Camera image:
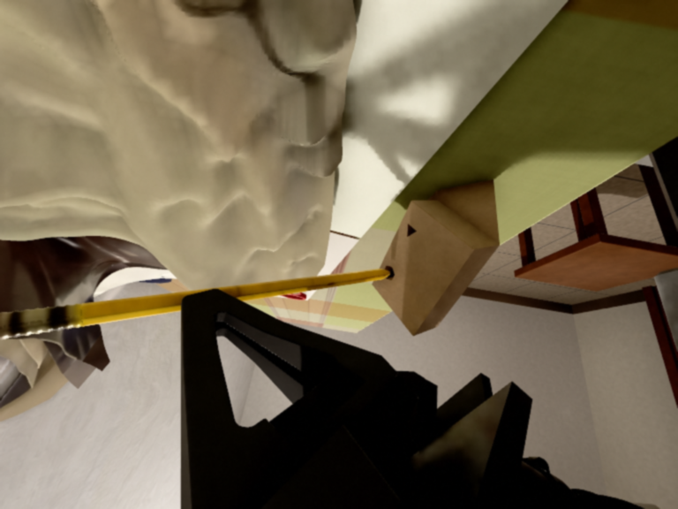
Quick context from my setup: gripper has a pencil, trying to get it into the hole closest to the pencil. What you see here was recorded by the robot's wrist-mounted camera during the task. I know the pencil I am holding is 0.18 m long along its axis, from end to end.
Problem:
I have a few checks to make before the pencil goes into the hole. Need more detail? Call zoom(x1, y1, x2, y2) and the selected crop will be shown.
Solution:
zoom(330, 230, 430, 330)
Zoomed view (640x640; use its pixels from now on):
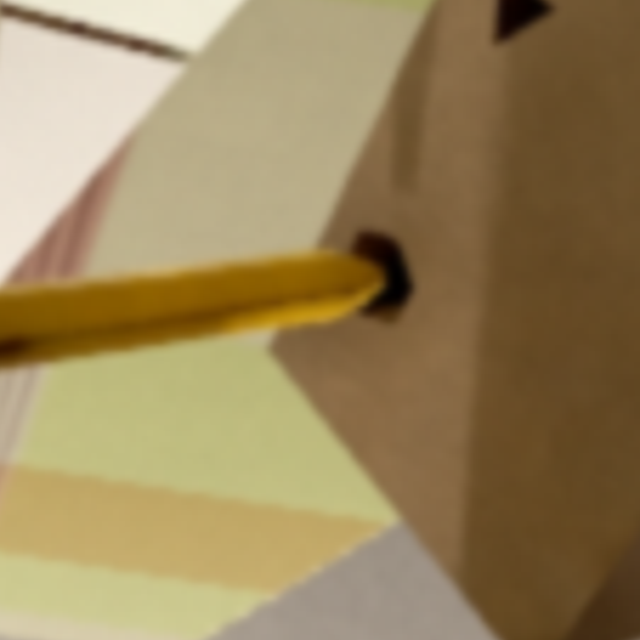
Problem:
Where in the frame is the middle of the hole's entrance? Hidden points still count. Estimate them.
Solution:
(377, 276)
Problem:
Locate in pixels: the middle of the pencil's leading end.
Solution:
(376, 276)
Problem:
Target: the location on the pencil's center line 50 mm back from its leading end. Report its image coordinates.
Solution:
(36, 323)
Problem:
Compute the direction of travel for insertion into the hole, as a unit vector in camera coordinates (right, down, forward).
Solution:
[0.84, -0.10, 0.53]
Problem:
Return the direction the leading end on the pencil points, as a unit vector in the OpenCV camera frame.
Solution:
[0.76, -0.04, 0.65]
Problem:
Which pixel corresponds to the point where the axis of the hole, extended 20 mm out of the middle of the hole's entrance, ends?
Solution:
(240, 302)
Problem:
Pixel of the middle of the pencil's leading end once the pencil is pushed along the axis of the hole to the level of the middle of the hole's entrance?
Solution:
(389, 274)
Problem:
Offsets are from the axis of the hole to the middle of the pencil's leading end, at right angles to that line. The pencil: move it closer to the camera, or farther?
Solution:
Farther
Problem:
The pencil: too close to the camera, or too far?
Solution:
Too close
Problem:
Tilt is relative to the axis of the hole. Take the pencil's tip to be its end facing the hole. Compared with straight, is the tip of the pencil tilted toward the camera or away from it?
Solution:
The tip is tilted 8° away from the camera.
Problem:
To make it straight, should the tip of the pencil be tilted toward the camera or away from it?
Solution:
The tip should be tilted 8° toward the camera.
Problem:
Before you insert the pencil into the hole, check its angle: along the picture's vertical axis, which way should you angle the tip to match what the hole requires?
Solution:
Up
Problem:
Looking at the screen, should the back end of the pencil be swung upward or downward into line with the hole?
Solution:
downward
